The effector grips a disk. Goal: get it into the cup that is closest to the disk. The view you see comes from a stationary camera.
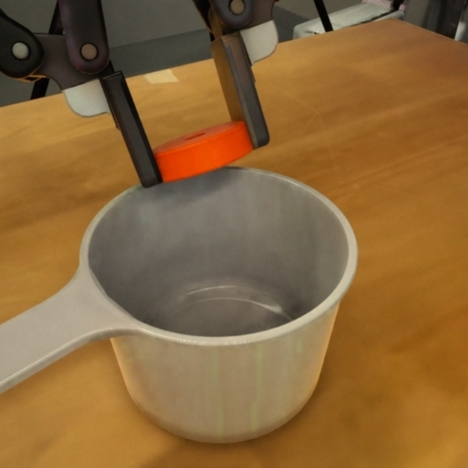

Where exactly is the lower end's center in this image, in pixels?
[205, 164]
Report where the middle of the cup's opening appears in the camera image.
[219, 237]
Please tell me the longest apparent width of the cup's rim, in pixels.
260
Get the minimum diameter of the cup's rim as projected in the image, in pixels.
166
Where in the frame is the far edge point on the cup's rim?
[215, 169]
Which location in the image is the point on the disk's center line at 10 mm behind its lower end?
[195, 136]
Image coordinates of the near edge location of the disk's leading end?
[198, 175]
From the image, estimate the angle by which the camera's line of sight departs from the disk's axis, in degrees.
81
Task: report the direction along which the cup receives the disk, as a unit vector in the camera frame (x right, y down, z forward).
[0.00, 0.78, 0.63]
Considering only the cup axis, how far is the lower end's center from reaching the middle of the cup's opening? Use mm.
8.9 mm
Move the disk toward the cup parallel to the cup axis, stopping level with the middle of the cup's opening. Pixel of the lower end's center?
[205, 185]
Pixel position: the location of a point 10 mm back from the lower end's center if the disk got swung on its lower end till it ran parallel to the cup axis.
[203, 138]
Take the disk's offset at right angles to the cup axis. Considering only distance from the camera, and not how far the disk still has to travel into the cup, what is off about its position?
It is too far from the camera
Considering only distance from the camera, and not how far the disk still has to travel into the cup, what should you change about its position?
Move it closer to the camera
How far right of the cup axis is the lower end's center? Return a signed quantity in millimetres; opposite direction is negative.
-3.9
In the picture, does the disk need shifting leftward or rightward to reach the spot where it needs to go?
It needs shifting rightward.
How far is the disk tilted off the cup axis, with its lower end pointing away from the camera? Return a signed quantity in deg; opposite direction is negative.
-22
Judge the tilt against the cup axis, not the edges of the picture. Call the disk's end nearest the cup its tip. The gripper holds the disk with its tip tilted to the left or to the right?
The tip is tilted to the right.
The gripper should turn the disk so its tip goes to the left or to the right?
So the tip goes to the left.
